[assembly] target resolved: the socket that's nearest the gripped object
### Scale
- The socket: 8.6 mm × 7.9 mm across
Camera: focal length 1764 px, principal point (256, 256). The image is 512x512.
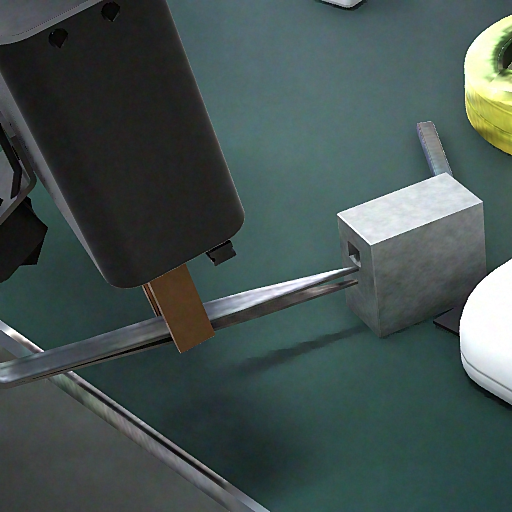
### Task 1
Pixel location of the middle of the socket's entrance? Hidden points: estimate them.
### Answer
(354, 254)

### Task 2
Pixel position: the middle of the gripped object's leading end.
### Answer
(357, 274)

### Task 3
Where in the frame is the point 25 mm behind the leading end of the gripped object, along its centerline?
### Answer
(292, 293)

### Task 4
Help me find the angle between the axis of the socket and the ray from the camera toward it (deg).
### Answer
69°

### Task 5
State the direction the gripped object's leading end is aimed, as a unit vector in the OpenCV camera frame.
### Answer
[0.92, -0.26, 0.28]

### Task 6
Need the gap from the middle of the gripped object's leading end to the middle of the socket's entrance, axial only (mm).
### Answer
2.4 mm

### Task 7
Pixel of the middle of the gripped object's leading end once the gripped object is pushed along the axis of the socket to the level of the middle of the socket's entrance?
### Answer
(363, 272)

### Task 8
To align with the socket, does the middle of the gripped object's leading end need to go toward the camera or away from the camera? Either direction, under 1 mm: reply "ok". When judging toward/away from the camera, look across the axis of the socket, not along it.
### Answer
Away

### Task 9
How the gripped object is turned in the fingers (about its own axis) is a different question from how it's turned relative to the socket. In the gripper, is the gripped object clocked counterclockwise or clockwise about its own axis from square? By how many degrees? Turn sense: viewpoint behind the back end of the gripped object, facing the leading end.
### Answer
Clockwise, 7°

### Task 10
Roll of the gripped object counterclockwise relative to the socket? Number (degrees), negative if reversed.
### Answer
-6

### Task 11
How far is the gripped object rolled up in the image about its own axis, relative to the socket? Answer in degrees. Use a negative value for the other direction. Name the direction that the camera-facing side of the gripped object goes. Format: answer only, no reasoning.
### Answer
-6

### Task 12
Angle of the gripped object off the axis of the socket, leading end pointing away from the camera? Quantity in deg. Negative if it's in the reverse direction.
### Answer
-2

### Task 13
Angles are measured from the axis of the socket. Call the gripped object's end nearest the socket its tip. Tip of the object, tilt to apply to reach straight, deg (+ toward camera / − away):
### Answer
-2°

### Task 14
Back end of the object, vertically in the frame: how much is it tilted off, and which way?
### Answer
5°, up

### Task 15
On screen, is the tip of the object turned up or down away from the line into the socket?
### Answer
down
